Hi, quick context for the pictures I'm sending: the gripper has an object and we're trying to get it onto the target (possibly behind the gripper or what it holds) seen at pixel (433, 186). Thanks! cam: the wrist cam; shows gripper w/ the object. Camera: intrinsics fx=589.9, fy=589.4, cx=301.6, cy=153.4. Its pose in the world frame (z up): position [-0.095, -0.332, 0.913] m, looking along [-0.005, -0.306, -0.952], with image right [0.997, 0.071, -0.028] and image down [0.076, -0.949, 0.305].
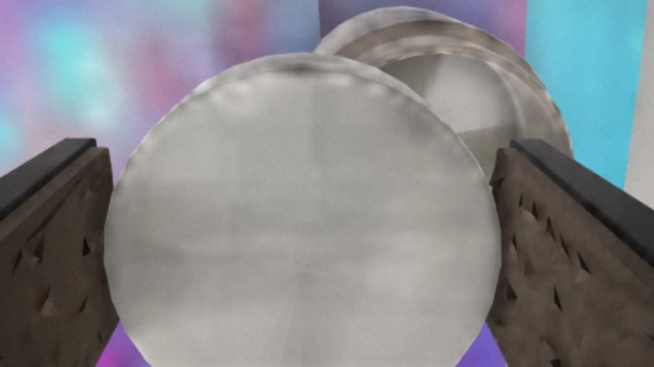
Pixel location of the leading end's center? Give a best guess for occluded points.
(302, 220)
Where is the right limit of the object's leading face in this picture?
(469, 184)
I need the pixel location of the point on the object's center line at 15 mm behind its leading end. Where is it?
(301, 268)
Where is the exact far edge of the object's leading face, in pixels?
(338, 359)
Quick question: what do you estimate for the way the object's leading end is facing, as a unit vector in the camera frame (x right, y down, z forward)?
[0.01, -0.29, 0.96]
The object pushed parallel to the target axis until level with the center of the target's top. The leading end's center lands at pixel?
(304, 195)
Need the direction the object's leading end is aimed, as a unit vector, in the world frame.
[-0.02, -0.02, -1.00]
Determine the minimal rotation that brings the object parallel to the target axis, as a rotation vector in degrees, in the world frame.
[1, -1, 0]
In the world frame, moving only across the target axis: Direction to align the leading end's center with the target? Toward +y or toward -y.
+y
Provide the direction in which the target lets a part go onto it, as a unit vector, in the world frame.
[0.00, 0.00, -1.00]
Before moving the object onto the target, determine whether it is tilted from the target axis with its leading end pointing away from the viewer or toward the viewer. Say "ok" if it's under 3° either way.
ok
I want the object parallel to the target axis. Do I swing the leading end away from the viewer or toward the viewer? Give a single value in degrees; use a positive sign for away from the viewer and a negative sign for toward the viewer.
-1
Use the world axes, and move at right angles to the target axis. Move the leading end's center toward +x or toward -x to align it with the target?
+x
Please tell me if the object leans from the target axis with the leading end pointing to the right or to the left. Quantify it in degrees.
left, 1°
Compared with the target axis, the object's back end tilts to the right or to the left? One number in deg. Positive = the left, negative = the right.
-1
